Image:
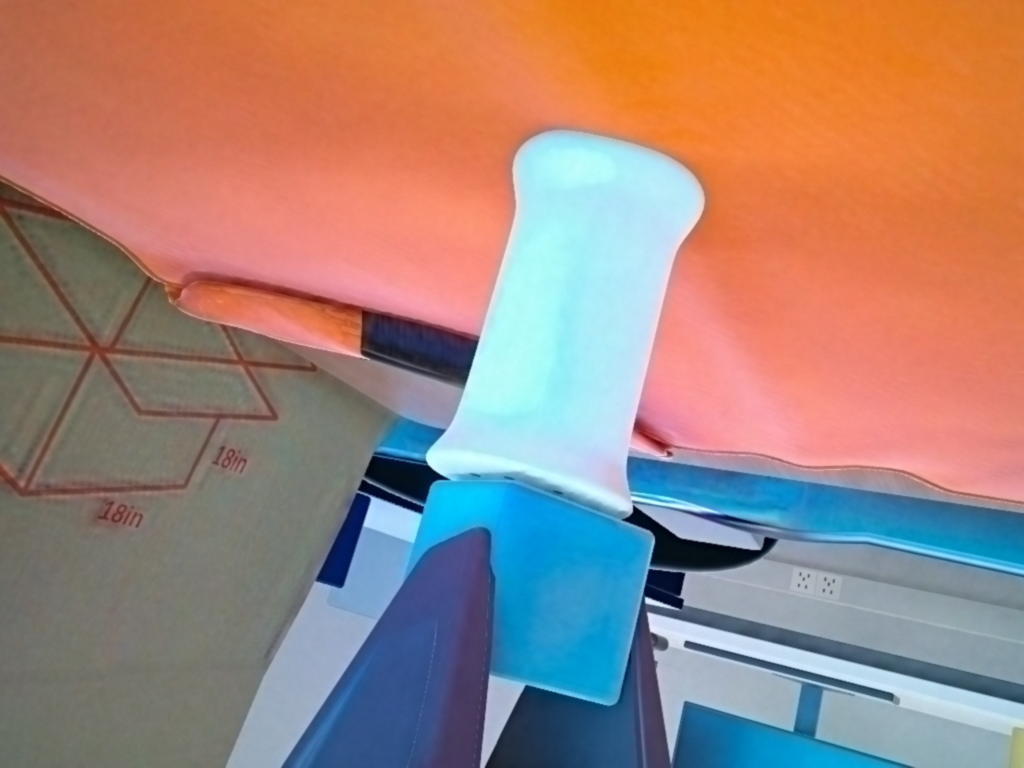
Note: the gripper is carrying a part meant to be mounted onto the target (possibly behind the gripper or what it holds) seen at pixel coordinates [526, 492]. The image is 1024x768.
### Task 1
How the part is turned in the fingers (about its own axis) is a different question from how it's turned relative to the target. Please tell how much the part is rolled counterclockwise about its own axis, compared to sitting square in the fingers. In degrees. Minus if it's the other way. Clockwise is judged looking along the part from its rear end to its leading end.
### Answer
5

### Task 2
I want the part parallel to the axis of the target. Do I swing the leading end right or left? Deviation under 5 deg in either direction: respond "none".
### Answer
none

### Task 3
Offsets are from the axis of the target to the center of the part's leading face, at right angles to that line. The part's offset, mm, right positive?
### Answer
2.4 mm
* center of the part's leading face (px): [541, 504]
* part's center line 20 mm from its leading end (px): [502, 650]
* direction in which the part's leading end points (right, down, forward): [0.26, -0.93, 0.26]
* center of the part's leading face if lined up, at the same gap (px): [524, 499]
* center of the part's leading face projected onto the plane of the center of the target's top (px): [543, 497]
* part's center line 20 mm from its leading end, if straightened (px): [502, 650]
